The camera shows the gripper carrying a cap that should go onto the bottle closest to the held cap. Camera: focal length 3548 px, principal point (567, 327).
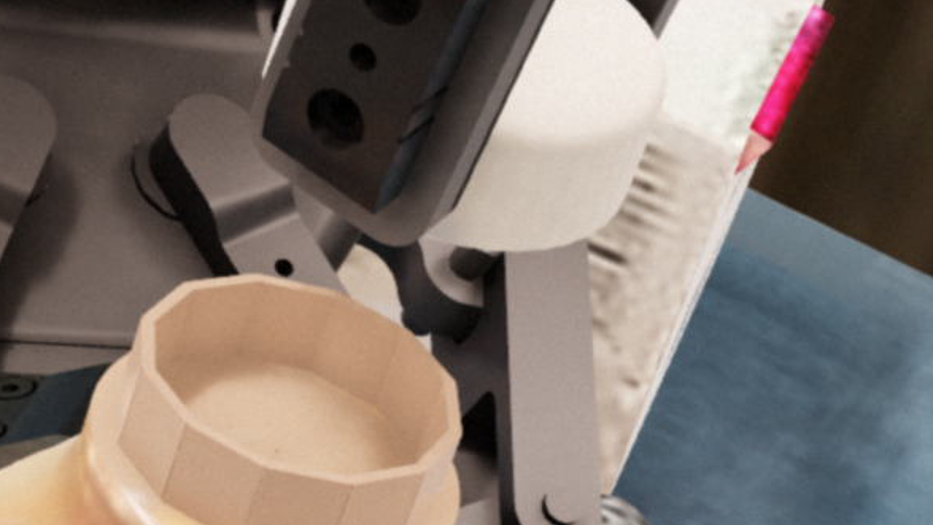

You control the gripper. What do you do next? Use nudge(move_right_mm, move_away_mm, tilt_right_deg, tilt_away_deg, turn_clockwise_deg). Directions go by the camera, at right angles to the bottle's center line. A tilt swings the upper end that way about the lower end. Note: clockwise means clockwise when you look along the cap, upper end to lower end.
nudge(-5.4, -23.5, 0, 3, 0)
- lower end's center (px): (444, 133)
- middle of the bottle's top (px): (302, 374)
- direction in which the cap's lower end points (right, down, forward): [-0.30, 0.76, 0.58]
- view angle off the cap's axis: 57°
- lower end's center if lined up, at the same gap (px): (356, 224)
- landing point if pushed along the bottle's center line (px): (391, 278)
